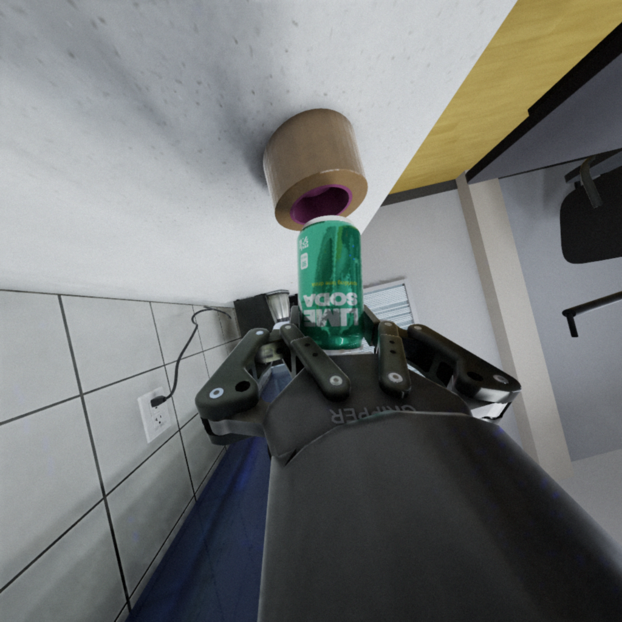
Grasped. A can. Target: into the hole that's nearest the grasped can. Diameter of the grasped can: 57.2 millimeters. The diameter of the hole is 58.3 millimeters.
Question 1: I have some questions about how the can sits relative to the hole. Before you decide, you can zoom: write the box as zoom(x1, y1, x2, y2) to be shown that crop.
zoom(170, 80, 460, 370)
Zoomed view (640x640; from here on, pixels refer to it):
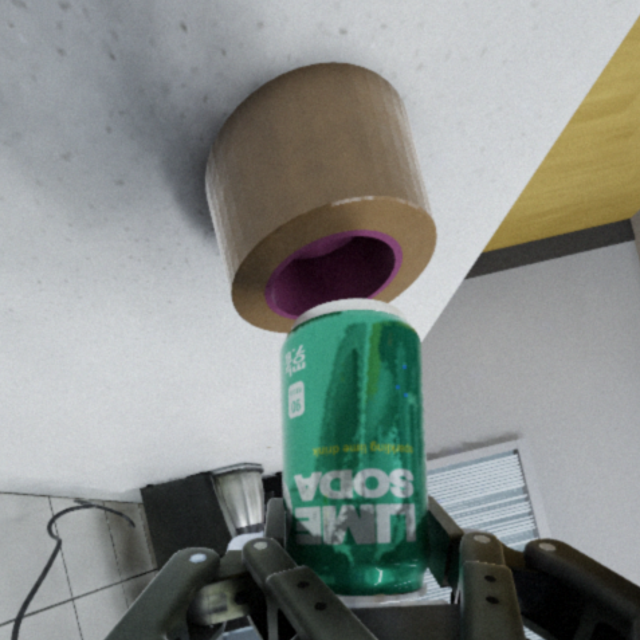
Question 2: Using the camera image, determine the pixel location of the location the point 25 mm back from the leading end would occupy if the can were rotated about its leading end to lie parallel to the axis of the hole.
x=362, y=389
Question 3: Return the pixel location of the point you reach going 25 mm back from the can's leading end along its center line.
x=350, y=390
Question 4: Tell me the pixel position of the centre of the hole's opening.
x=333, y=282
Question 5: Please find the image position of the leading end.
x=348, y=330
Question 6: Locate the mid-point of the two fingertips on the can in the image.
x=348, y=512
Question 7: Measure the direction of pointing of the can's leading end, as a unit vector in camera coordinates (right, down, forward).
[-0.03, -1.00, 0.04]
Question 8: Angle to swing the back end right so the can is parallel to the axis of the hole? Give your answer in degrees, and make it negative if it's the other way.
11
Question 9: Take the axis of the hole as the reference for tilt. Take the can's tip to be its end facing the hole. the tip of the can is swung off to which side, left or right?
right
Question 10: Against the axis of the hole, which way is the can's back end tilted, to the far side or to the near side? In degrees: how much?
near side, 4°
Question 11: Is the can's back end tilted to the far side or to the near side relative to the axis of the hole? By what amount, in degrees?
near side, 4°
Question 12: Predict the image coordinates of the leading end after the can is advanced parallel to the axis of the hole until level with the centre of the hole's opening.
x=329, y=253
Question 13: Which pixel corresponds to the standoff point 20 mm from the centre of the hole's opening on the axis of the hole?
x=343, y=323
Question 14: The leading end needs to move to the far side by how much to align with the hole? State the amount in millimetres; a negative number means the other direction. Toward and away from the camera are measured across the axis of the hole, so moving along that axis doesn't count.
21.8
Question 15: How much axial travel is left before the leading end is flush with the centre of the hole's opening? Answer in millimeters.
32.8 mm
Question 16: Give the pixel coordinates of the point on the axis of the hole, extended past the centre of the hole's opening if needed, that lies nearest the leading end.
x=349, y=350
